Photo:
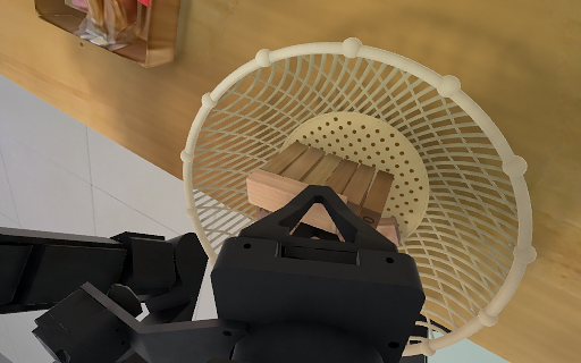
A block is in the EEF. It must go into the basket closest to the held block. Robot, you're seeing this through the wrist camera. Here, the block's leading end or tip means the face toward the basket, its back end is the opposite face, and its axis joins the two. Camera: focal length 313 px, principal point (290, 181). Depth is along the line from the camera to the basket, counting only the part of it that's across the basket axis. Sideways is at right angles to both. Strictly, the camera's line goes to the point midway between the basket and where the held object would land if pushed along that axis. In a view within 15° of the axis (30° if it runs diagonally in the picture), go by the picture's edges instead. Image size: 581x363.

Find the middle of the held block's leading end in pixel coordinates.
(299, 194)
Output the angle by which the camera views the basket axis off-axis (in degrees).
38 degrees
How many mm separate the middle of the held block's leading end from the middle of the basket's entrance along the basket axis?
6 mm
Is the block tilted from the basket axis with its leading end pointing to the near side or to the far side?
Near side
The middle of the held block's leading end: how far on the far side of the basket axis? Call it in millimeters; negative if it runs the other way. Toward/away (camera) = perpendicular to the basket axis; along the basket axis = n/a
-19
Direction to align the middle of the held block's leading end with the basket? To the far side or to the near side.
Far side
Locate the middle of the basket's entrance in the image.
(320, 229)
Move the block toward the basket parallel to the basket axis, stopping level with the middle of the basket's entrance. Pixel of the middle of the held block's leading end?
(302, 190)
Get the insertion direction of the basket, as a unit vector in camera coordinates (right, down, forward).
[0.40, -0.41, 0.82]
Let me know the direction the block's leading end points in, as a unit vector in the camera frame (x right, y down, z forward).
[0.47, -0.52, 0.71]
